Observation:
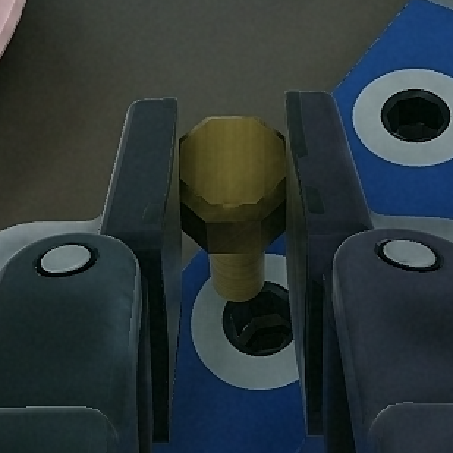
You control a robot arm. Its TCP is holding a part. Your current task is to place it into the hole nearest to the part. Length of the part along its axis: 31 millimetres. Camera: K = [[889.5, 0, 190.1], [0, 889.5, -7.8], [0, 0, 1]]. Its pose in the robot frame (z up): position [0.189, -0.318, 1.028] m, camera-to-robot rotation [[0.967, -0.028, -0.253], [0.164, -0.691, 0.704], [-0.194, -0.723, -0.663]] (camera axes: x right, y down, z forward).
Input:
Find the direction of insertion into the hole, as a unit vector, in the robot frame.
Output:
[0.00, 0.00, -1.00]
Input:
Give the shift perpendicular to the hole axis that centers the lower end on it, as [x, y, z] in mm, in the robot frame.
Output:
[3.4, -3.8, 0.0]
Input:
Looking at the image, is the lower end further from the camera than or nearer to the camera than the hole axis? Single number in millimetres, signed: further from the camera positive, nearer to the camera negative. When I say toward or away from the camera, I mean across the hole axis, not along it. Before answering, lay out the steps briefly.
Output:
Lower end at (238, 283), hole at (260, 317)
Gap along the axis ≈ 2.6 mm
Pushed straight in, it lands at (241, 291)
Its miss has a component of 30.4 px further from the camera
Scale that way ≈ 6.26 px/mm
Offset = 30.4 / 6.26 = 4.9 mm
Answer: 4.9
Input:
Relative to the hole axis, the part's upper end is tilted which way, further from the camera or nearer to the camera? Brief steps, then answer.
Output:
Lower end at (238, 283)
30 mm back along its center line: (232, 163)
If it were straight, that would be at (200, 162)
The difference has a component of 8.5 px nearer to the camera
At about 6.42 px/mm, that's 8.5 / 6.42 = 1.3 mm
Its upper end leans asin(1.3 / 30) = 2° that way, so its lower end points further from the camera
Answer: nearer
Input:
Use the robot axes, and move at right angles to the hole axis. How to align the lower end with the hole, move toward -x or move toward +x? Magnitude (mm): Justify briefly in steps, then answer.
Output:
Move to the right ≈ 1.7 mm, along [0.92, 0.39, 0.00]
Move further from the camera ≈ -4.9 mm, along [-0.39, 0.92, 0.00]
x: 1.7 × 0.92 + -4.9 × -0.39 = 3.5 mm
Answer: 3.5 mm +x
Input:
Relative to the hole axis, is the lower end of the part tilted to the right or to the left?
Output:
left
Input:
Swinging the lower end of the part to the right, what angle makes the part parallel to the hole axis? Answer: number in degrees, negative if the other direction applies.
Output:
7
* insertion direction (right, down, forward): [0.19, 0.72, 0.66]
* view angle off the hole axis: 28°
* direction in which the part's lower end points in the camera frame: [0.06, 0.73, 0.69]
